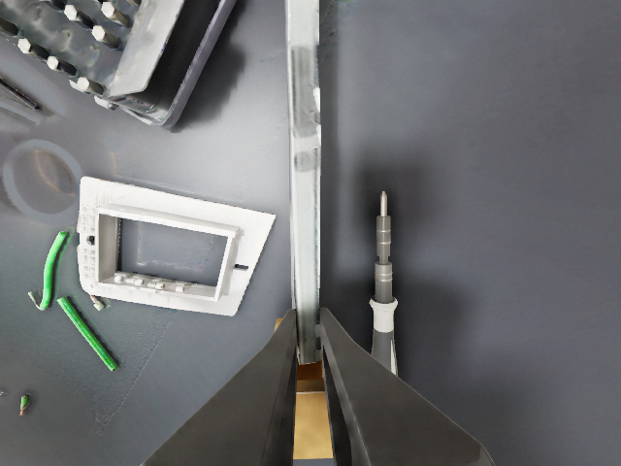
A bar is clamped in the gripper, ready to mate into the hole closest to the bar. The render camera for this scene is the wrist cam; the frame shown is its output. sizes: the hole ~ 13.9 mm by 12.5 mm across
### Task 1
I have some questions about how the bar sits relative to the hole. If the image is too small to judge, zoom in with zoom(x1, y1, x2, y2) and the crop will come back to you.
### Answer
zoom(250, 270, 380, 400)
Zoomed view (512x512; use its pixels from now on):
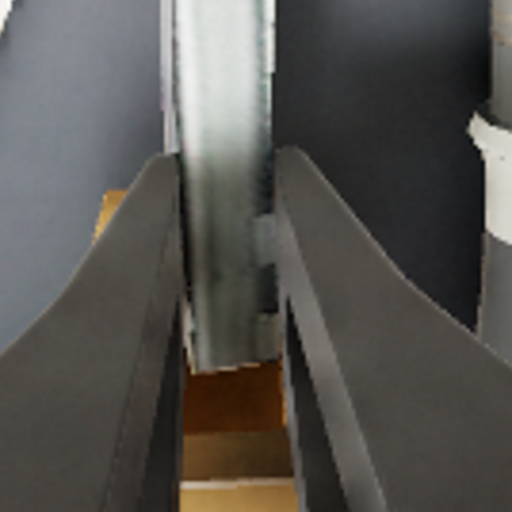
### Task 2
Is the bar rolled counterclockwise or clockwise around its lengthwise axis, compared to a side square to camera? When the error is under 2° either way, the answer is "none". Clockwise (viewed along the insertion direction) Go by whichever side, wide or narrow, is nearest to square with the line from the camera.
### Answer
Counterclockwise
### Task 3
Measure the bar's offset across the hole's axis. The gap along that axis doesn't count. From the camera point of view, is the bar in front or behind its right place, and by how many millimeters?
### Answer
Behind, 4 mm
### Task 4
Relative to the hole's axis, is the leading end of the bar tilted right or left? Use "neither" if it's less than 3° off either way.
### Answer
neither
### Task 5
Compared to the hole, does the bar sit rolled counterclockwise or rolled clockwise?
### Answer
Counterclockwise
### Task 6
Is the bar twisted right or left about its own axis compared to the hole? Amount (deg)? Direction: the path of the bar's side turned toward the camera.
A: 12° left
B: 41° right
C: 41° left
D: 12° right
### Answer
D
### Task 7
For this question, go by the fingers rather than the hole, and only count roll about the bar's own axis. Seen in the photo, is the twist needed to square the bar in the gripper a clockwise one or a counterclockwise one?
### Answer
It's a clockwise twist.
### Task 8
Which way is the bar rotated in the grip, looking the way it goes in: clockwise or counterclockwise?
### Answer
counterclockwise
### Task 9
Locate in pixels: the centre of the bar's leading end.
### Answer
[226, 339]
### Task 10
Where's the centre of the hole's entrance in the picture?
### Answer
[228, 387]
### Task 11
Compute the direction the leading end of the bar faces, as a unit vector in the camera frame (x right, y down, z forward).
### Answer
[0.02, 0.98, 0.20]
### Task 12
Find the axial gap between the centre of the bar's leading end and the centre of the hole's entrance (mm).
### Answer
3 mm
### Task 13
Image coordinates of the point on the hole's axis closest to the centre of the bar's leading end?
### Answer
[227, 364]
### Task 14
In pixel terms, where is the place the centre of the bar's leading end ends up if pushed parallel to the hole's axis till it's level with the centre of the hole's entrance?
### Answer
[227, 361]
